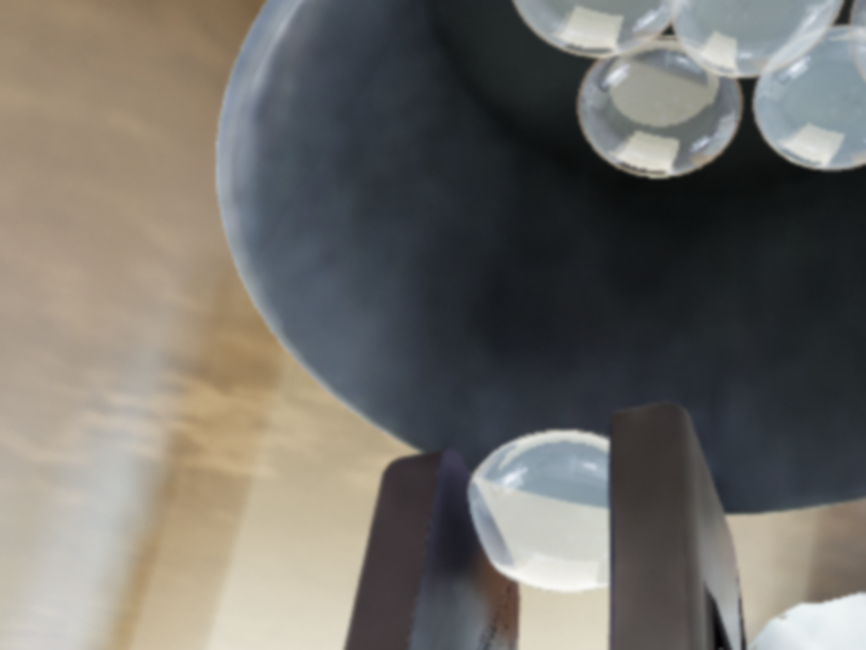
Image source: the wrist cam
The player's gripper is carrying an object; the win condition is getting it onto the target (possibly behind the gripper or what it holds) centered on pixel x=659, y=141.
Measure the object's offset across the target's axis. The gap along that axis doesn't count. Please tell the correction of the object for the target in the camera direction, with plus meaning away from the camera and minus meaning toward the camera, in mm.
-7 mm
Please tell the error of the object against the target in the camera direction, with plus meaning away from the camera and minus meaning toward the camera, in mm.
+7 mm
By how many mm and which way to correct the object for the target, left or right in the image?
8 mm right
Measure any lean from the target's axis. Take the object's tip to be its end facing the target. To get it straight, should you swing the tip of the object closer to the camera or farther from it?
closer
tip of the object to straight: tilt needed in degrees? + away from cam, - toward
-12°
